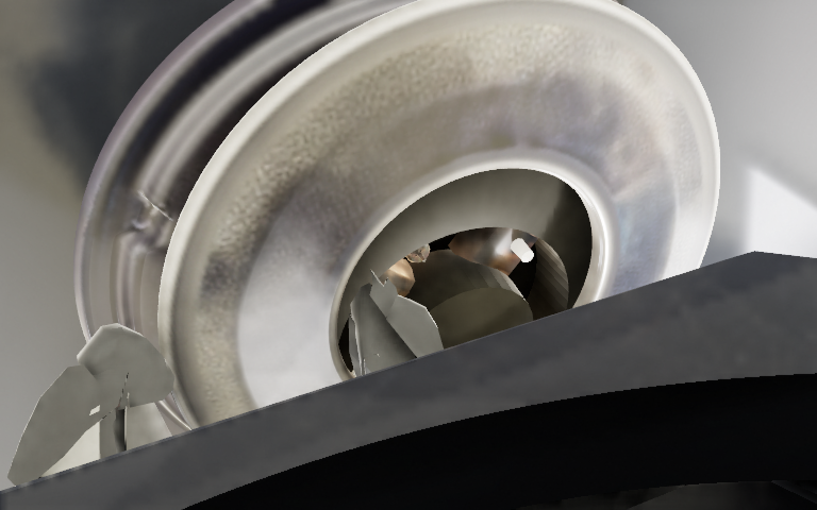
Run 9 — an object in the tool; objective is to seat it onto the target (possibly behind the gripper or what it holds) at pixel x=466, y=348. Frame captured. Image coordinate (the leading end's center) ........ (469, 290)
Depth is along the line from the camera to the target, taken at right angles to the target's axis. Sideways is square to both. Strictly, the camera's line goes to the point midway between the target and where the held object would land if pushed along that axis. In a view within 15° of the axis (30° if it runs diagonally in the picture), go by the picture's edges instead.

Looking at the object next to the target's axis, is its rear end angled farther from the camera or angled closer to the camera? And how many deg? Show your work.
If it were straight, the object would be seen about 47° from end-on
It's seen about 45° from end-on
Its rear end leans 47 - 45 = 2° closer to the camera, so its leading end points farther from the camera
Answer: 2° closer

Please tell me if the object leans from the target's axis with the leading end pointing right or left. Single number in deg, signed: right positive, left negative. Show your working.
Leading end at (469, 290)
10 mm back along its center line: (489, 316)
If it were straight, that would be at (488, 317)
The difference has a component of 1.1 px right
At about 4.54 px/mm, that's 1.1 / 4.54 = 0.2 mm
Its rear end leans asin(0.2 / 10) = 1° that way, so its leading end points left
Answer: -1

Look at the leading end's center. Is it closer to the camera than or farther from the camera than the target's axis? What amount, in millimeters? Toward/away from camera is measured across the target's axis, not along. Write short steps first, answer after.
Leading end at (469, 290), target at (466, 348)
Gap along the axis ≈ 8.7 mm
Pushed straight on, it lands at (453, 269)
Its miss has a component of 72.3 px closer to the camera
Scale that way ≈ 2.67 px/mm
Offset = 72.3 / 2.67 = 27.1 mm
Answer: 27.1 mm closer

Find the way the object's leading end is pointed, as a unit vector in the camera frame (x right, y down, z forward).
[-0.38, -0.52, 0.76]
